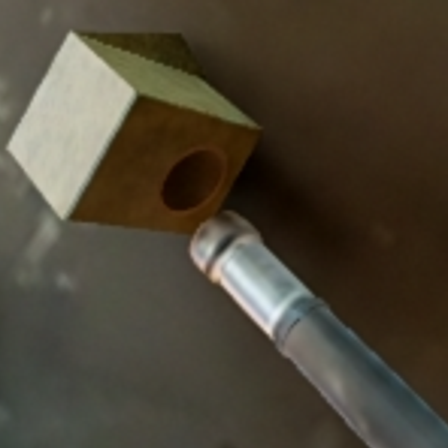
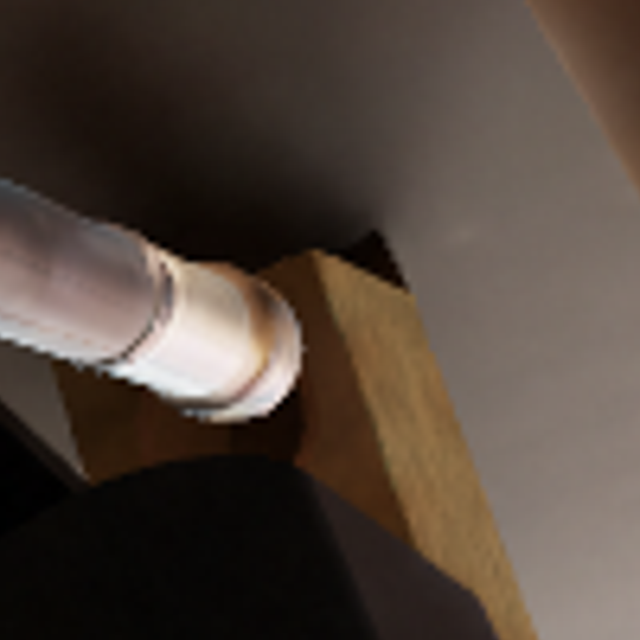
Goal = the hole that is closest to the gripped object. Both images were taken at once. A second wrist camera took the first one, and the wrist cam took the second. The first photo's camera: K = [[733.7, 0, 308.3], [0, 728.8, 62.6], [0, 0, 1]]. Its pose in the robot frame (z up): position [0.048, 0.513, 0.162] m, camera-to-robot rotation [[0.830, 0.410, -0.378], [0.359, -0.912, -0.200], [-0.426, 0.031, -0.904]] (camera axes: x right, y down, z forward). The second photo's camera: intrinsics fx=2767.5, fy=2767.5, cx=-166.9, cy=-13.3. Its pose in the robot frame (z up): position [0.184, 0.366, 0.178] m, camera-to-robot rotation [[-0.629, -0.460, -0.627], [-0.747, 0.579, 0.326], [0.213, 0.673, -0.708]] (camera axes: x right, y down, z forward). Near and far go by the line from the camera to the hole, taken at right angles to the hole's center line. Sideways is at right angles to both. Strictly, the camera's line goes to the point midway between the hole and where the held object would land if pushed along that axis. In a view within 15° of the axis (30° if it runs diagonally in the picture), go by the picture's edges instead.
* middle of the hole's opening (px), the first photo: (193, 180)
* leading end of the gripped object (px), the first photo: (213, 233)
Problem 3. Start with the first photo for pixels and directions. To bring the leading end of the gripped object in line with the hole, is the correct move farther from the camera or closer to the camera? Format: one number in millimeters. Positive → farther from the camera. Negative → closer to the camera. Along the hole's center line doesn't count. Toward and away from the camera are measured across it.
-6
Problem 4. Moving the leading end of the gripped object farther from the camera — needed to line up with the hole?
no
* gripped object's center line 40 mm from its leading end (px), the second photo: (48, 277)
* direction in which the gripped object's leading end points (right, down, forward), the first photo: [-0.64, -0.44, 0.63]
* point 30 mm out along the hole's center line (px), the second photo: (91, 382)
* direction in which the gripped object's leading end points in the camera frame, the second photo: [0.50, 0.26, 0.83]
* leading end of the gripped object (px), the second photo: (239, 351)
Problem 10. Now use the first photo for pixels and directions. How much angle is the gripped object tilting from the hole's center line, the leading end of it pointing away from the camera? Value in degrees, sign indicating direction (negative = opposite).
-1
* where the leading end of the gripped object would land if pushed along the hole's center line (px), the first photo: (188, 208)
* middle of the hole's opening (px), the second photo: (226, 422)
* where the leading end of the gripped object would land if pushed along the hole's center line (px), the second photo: (279, 365)
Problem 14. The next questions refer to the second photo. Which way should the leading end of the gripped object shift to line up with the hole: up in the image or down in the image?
down
